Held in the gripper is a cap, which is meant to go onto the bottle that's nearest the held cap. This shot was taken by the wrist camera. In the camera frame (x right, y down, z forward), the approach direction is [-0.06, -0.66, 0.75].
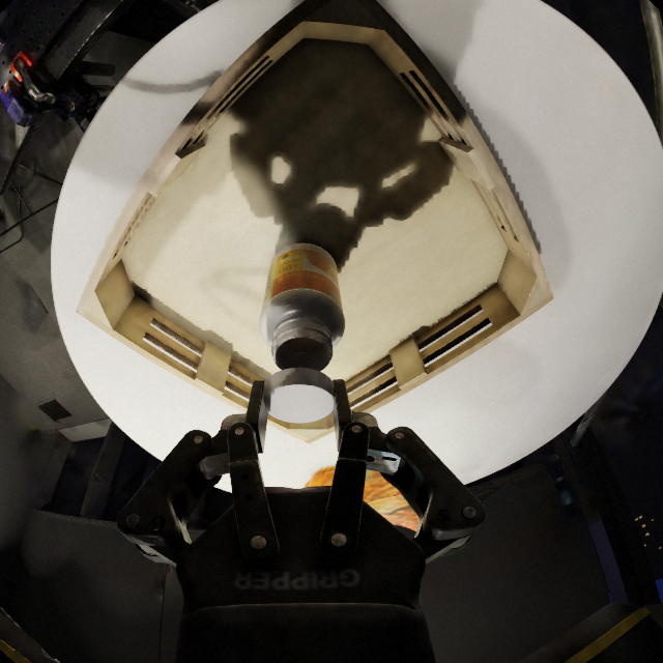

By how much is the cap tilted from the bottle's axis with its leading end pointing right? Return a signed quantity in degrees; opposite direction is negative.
0

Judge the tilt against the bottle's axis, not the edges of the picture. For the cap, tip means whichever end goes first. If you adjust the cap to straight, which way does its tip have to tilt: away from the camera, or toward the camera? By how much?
Away from the camera, 3 degrees

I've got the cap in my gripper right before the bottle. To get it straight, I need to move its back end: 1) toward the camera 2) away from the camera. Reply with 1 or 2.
1

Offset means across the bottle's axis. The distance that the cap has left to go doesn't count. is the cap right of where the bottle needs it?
no

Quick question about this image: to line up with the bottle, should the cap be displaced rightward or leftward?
It should be displaced rightward.

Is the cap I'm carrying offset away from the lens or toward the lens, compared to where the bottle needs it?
It's offset away from the lens.

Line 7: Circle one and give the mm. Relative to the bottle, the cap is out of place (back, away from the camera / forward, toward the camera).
Back, away from the camera, 8.0 mm

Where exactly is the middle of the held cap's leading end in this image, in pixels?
(299, 389)

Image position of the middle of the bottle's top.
(302, 357)

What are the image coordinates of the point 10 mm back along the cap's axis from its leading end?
(299, 404)

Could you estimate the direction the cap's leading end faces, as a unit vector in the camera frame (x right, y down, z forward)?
[-0.07, -0.70, 0.71]

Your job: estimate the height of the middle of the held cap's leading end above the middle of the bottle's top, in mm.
18.4 mm

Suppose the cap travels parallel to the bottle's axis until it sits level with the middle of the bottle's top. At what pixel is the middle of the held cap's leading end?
(299, 366)
